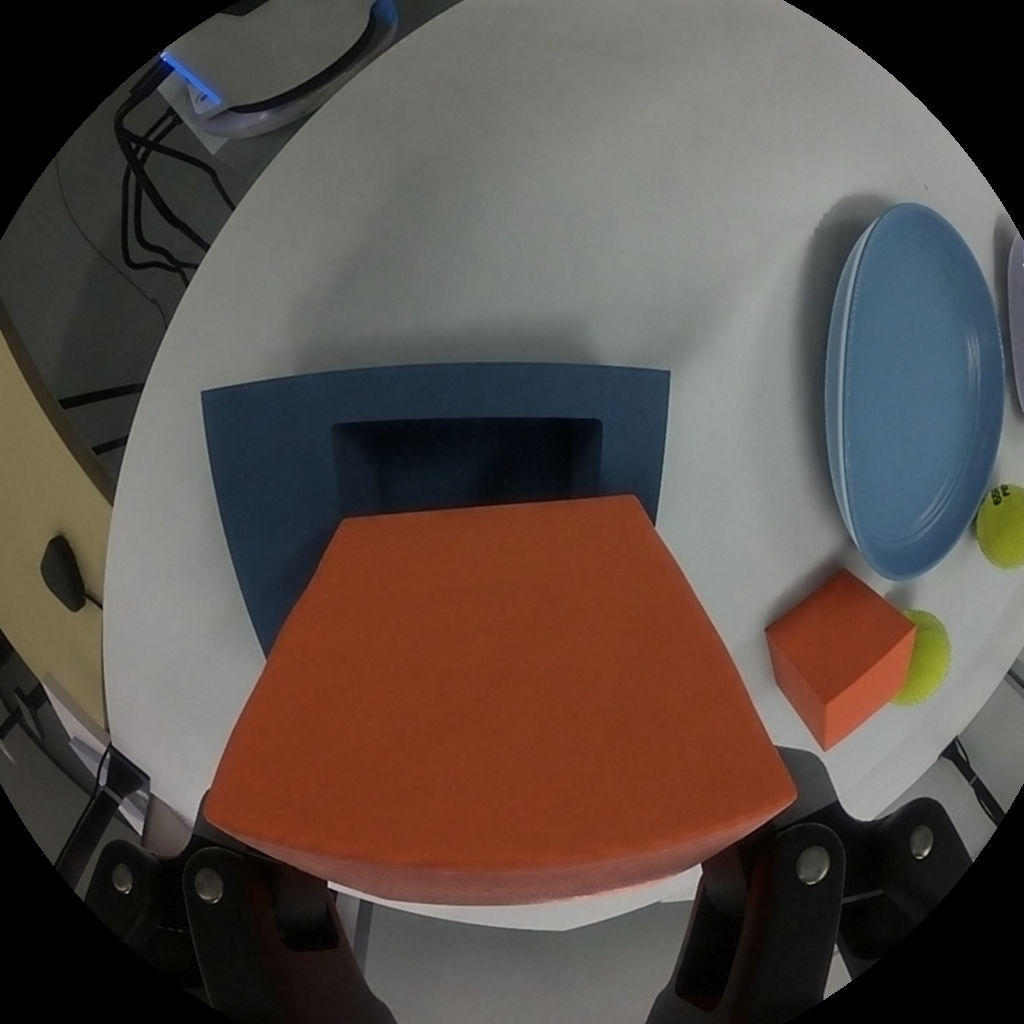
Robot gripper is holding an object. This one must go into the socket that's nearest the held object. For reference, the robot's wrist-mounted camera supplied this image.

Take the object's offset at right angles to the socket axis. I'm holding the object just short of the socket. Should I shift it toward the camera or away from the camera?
I should shift it toward the camera.

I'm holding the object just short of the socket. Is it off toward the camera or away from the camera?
It's off away from the camera.

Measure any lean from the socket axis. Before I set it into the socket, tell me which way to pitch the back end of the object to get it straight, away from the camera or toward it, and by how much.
Toward the camera by 9°

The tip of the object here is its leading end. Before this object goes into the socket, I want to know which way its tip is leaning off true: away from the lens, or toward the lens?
Toward the lens

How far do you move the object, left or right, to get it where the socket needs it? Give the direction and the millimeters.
8 mm left

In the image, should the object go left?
Yes

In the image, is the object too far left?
No

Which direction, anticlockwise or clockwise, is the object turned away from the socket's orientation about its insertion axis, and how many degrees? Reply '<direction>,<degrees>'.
anticlockwise,5

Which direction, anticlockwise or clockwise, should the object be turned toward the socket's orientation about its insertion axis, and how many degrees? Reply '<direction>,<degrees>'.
clockwise,5

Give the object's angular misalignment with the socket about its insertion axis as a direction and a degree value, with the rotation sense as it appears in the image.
anticlockwise 5 deg
